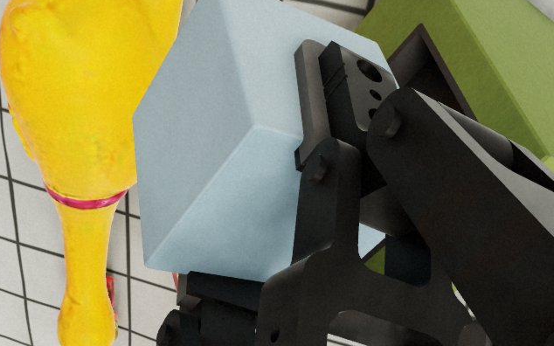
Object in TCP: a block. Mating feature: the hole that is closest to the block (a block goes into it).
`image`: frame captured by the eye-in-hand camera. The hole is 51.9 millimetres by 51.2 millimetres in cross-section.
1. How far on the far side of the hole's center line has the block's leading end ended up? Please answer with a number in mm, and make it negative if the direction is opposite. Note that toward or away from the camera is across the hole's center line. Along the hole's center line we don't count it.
-20.0
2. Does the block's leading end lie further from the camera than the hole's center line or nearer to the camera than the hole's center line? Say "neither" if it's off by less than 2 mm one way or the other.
nearer
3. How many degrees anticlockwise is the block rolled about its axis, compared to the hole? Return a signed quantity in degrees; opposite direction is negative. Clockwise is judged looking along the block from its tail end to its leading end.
0
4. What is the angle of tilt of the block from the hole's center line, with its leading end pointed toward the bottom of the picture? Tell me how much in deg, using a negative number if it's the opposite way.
-1
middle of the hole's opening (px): (392, 142)
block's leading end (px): (350, 168)
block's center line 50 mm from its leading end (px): (180, 120)
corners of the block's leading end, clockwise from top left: (379, 39), (449, 183), (320, 300), (279, 158)
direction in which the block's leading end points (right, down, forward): [0.82, 0.21, 0.53]
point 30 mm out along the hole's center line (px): (316, 115)
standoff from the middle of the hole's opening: 27.8 mm
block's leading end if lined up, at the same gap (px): (322, 117)
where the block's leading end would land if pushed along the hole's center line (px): (424, 191)
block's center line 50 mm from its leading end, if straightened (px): (181, 116)
